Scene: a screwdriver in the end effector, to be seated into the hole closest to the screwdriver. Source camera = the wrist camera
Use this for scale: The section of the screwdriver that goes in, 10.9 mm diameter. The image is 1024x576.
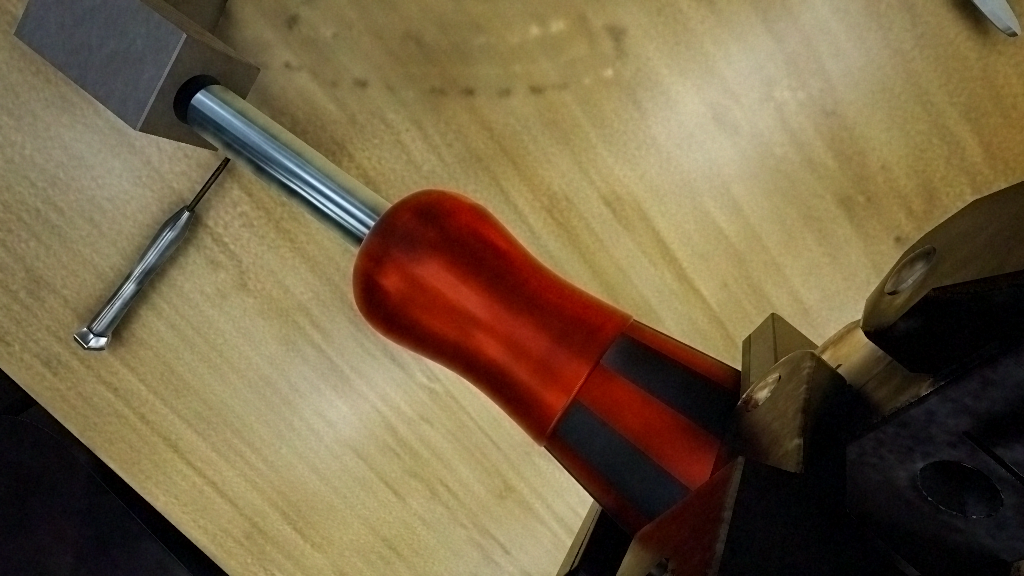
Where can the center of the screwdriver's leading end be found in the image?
(209, 108)
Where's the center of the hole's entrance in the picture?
(199, 100)
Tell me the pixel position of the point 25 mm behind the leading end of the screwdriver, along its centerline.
(299, 172)
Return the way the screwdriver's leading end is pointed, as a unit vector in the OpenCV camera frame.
[-0.80, -0.56, 0.23]
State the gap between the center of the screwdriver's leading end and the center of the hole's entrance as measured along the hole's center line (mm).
5.3
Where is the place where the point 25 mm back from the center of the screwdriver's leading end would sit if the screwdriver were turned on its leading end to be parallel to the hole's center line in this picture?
(298, 175)
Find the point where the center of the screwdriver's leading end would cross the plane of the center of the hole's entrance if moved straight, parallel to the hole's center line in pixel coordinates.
(192, 95)
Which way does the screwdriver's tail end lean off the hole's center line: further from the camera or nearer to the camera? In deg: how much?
1° nearer
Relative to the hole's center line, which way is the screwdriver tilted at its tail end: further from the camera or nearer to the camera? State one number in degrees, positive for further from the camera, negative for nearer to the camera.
-1
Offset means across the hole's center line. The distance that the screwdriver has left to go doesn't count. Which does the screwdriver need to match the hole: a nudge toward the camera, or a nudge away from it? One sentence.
It needs a nudge away from the camera.
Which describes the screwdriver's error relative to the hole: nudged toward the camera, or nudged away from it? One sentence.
It's nudged toward the camera.
